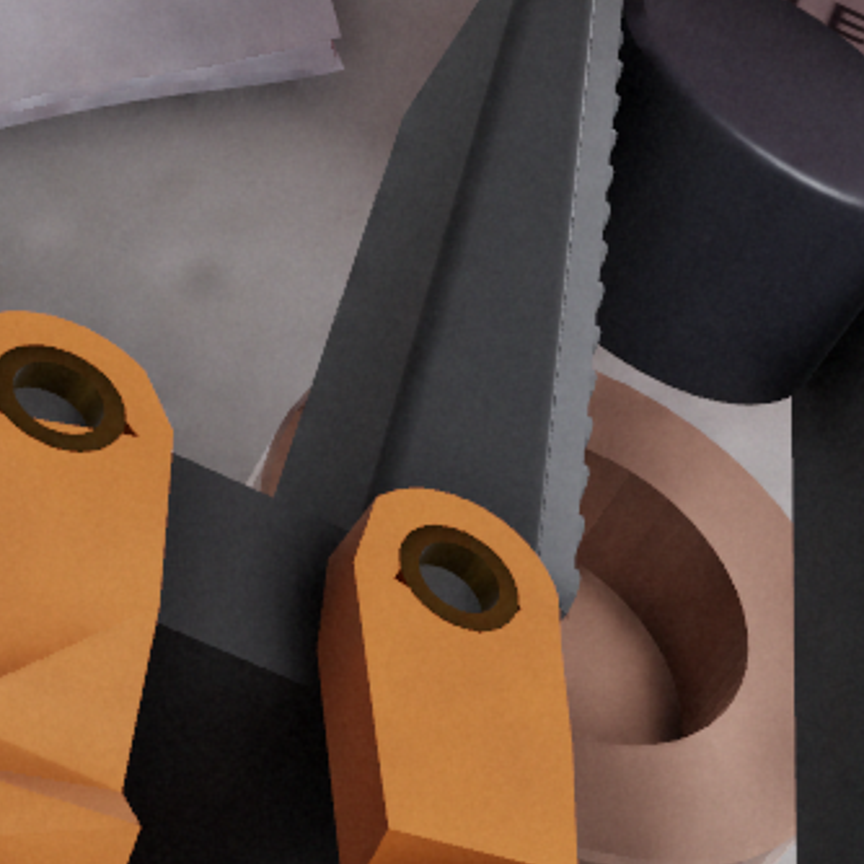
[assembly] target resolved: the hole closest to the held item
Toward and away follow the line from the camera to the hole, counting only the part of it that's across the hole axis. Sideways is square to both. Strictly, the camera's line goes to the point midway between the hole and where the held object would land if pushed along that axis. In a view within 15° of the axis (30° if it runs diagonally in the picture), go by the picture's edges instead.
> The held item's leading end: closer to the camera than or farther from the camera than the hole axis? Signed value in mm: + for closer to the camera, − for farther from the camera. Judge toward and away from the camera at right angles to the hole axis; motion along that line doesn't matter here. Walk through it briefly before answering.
Leading end at (654, 278), hole at (576, 582)
Gap along the axis ≈ 26.1 mm
Pushed straight in, it lands at (497, 512)
Its miss has a component of 13.5 px farther from the camera
Scale that way ≈ 8.69 px/mm
Offset = 13.5 / 8.69 = 1.6 mm
Answer: -1.6

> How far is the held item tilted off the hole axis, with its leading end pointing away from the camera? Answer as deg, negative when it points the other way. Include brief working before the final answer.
If it were straight, the held item would be seen about 55° from end-on
It's seen about 63° from end-on
Its tail end leans 63 - 55 = 8° farther from the camera, so its leading end points closer to the camera
Answer: -8
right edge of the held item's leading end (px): (804, 386)
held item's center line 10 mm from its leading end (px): (729, 174)
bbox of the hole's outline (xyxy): [395, 432, 748, 744]
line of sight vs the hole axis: 49°
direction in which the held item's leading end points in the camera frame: [-0.54, 0.73, 0.43]
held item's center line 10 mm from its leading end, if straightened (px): (721, 179)
